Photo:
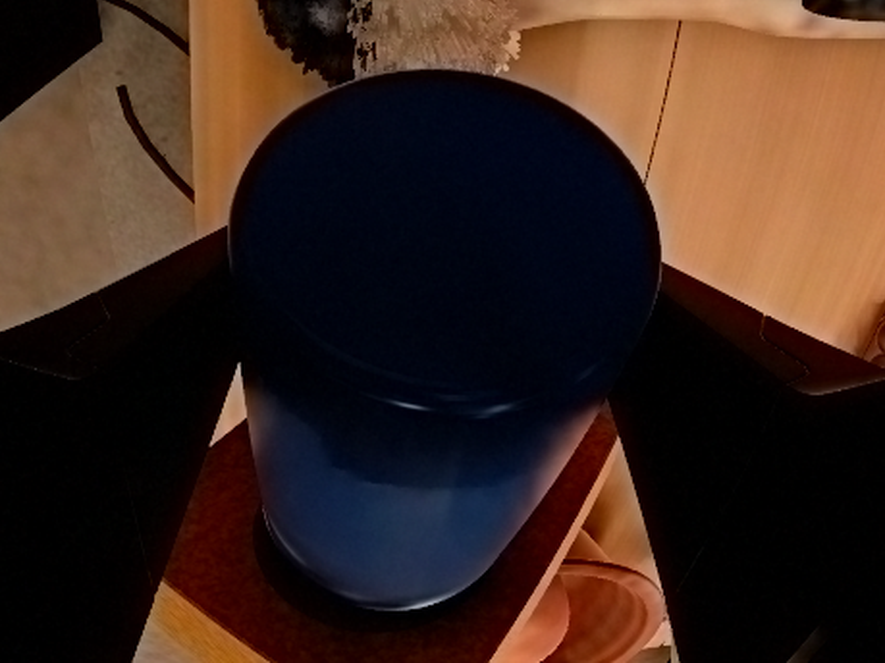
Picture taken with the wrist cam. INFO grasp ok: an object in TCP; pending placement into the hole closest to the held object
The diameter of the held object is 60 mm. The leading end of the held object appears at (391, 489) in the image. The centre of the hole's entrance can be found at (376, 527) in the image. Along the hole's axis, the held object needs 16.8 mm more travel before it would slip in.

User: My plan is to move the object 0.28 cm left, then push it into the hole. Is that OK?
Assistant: No. Tilt the object's tail end 2° left and 20° away from the camera, pivoting on its leading end. Then make that move, and push it straight in.
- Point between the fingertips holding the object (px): (420, 266)
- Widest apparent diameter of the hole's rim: 245 px
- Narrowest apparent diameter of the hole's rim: 192 px
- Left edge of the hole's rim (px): (255, 515)
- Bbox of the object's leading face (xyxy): [262, 378, 517, 611]
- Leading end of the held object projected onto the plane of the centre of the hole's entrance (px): (387, 527)
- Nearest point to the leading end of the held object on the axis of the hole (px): (379, 489)
